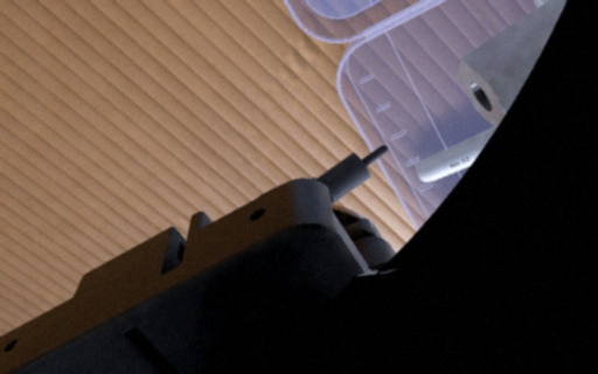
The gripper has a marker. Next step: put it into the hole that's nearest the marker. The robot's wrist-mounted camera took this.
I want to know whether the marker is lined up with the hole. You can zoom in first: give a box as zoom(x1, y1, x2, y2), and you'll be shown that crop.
zoom(290, 0, 530, 240)
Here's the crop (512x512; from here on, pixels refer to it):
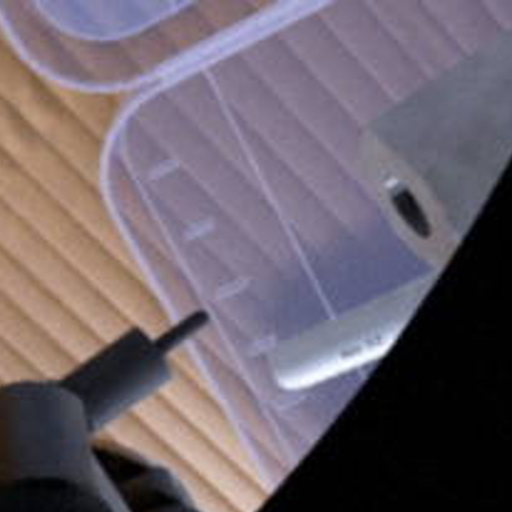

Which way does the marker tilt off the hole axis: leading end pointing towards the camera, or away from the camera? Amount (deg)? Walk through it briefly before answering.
If it were straight, the marker would be seen about 83° from end-on
It's seen about 78° from end-on
Its rear end leans 83 - 78 = 5° towards the camera, so its leading end points away from the camera
Answer: 5° away

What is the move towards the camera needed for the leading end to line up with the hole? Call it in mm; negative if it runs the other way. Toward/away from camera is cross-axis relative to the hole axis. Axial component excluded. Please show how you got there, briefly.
Leading end at [207, 313], hole at [407, 207]
Gap along the axis ≈ 31.8 mm
Pushed straight in, it lands at [395, 189]
Its miss has a component of 0.5 px away from the camera
Scale that way ≈ 2.05 px/mm
Offset = 0.5 / 2.05 = 0.2 mm
Answer: 0.2

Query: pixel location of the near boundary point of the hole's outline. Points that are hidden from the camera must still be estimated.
[417, 201]

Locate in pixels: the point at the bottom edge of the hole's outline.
[428, 238]

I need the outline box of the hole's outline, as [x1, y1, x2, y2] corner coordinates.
[385, 175, 430, 238]

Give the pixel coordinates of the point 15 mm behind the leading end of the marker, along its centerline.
[122, 374]

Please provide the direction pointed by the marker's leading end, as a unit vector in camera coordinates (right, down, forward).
[0.81, -0.58, 0.06]
